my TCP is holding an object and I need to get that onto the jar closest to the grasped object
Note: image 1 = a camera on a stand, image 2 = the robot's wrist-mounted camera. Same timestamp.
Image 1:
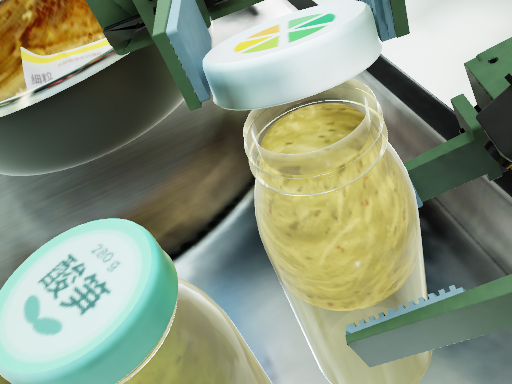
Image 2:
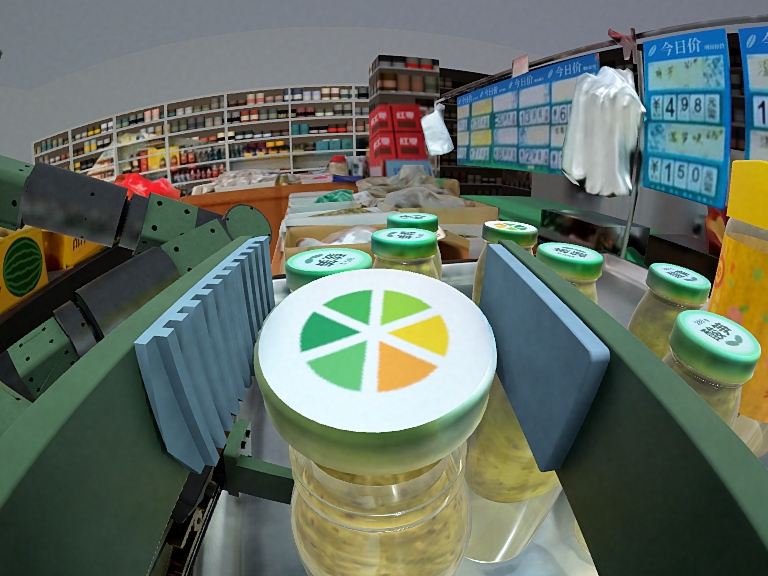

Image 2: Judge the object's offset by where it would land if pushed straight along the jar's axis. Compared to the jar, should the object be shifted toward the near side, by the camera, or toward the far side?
Toward the near side, 0.9 mm.
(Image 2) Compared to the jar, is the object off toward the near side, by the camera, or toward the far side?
Toward the far side, 0.9 mm.
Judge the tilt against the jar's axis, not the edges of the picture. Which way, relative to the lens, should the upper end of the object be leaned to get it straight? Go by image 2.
Away from the lens
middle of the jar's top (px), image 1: [306, 112]
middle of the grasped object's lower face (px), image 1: [295, 72]
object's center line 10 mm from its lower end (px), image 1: [285, 40]
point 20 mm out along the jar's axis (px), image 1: [291, 58]
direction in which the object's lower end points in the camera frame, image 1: [0.31, 0.83, 0.46]
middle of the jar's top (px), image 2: [377, 424]
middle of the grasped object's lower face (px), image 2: [375, 372]
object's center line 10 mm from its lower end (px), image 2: [374, 341]
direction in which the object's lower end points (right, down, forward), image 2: [0.00, 0.82, 0.58]
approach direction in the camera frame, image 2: [0.01, 0.93, 0.36]
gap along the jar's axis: 15.7 mm
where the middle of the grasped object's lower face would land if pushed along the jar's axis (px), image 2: [377, 421]
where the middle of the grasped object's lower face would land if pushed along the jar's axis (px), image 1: [306, 114]
